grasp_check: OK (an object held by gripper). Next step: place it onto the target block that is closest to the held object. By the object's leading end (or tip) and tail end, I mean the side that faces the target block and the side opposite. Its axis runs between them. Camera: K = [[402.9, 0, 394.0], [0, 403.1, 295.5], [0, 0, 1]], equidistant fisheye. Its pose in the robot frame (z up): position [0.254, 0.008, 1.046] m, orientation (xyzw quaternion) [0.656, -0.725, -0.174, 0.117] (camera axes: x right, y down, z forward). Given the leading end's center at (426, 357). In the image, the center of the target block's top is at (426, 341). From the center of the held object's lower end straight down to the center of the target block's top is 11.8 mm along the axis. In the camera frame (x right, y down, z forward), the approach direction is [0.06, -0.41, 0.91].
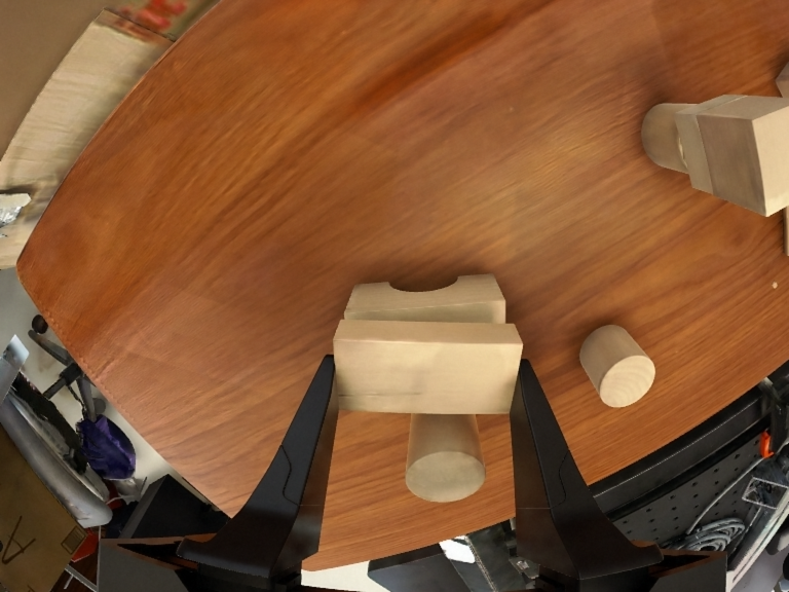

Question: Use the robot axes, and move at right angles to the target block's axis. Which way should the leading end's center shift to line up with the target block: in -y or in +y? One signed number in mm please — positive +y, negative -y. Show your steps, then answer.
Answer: Move right ≈ 0.3 mm, along [-0.05, -1.00, 0.00]
Move away from the camera ≈ 0.5 mm, along [-1.00, 0.05, 0.00]
y: 0.3 × -1.0 + 0.5 × 0.05 = -0.3 mm
Answer: -0.3

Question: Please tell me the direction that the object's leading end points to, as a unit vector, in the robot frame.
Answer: [0.01, 0.01, -1.00]

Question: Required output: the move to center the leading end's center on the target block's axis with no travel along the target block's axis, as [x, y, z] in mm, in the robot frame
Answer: [-0.5, -0.3, 0.0]

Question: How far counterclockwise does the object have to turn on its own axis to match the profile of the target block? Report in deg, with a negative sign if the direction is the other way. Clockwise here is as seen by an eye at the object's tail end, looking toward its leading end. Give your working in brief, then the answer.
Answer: Across its leading end, its midline runs from (342, 354) to (508, 358)
Matched to the target block, that would run from (343, 362) to (509, 349)
So it's rolled about 7° clockwise
Answer: 7

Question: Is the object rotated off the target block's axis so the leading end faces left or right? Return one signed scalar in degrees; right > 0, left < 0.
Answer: 0

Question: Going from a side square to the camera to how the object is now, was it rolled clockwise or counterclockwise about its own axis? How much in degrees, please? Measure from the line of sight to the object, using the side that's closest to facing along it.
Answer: 4° clockwise

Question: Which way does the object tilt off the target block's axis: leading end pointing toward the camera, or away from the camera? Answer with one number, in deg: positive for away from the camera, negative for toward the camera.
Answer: 0

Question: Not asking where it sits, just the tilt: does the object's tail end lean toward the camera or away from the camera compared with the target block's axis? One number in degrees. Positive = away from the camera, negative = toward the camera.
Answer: 0

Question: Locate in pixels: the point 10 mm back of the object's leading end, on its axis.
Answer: (426, 373)

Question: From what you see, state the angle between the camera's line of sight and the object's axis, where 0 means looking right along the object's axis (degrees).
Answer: 33

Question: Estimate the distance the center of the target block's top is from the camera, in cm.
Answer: 15.5 cm

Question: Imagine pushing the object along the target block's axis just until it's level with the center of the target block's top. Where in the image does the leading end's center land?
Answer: (426, 340)

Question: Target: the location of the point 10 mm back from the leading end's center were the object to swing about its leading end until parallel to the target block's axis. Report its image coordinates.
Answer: (426, 373)

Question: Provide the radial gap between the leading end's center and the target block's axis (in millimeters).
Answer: 0.6
